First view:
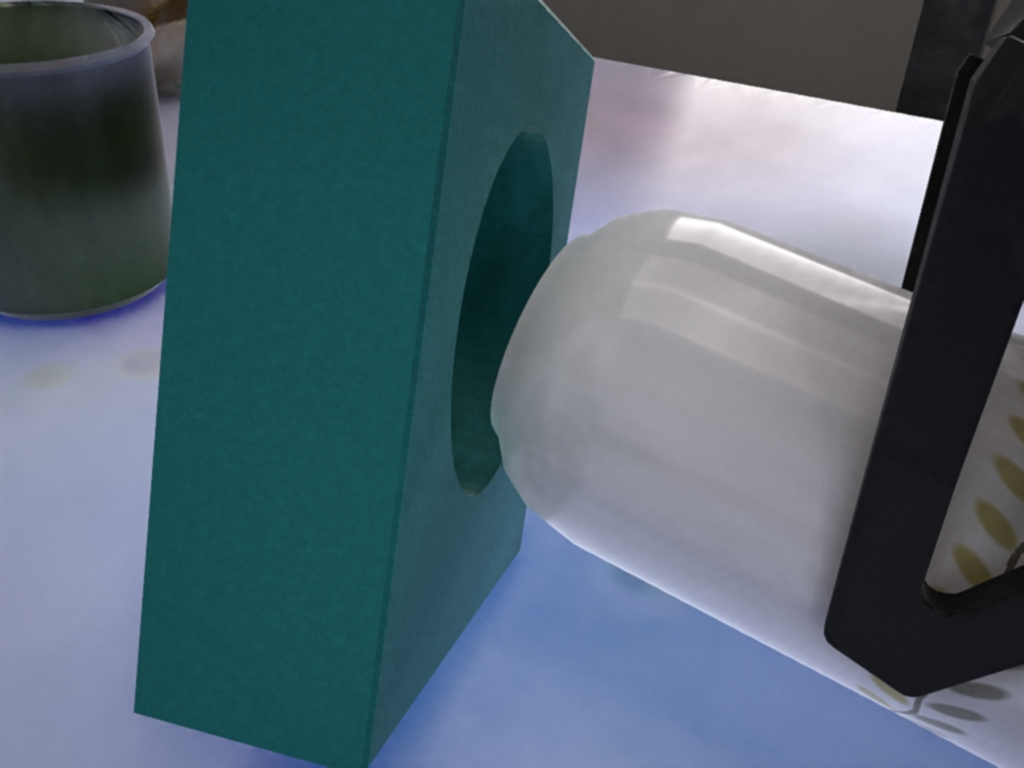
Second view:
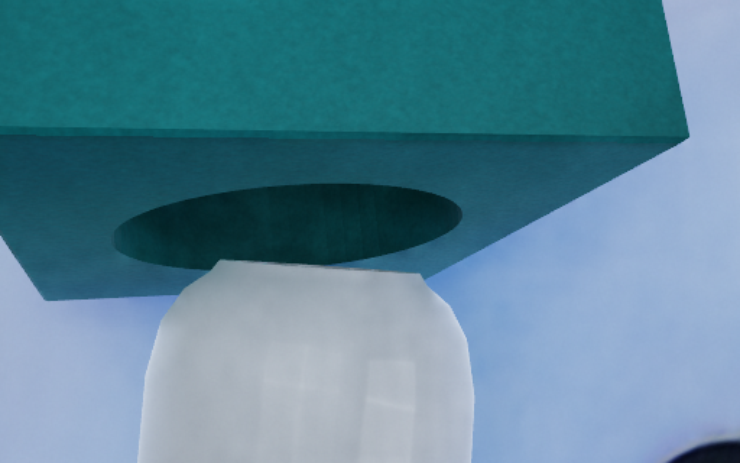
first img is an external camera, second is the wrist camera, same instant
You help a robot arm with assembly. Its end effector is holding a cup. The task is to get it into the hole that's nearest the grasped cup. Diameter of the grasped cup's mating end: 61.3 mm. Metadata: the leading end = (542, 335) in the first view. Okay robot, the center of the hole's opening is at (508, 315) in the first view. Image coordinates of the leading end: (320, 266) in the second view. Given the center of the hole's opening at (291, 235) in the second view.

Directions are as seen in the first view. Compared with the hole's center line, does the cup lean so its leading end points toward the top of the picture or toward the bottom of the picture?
Up

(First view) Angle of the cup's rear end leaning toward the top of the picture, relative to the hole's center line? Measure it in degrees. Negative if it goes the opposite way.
-14

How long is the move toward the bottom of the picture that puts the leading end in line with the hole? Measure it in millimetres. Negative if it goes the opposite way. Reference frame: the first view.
-2

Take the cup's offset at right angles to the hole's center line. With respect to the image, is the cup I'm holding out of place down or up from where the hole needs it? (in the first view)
down

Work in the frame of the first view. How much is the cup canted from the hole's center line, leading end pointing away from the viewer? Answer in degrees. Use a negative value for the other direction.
4

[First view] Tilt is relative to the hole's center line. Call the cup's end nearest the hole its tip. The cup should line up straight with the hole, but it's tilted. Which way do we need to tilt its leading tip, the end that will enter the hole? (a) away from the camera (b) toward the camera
b

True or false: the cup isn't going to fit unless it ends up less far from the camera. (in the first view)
True

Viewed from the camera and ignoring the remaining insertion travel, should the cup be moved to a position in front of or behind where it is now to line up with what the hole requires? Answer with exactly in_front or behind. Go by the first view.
in_front
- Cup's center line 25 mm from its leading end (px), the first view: (670, 393)
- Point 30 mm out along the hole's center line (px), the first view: (681, 344)
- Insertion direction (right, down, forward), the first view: [-0.96, -0.18, 0.20]
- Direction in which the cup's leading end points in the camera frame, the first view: [-0.88, -0.42, 0.25]
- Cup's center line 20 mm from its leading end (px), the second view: (313, 371)
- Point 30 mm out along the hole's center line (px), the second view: (303, 400)
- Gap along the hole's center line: 5 mm
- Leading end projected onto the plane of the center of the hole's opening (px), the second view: (318, 239)
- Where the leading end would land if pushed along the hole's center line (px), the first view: (513, 330)
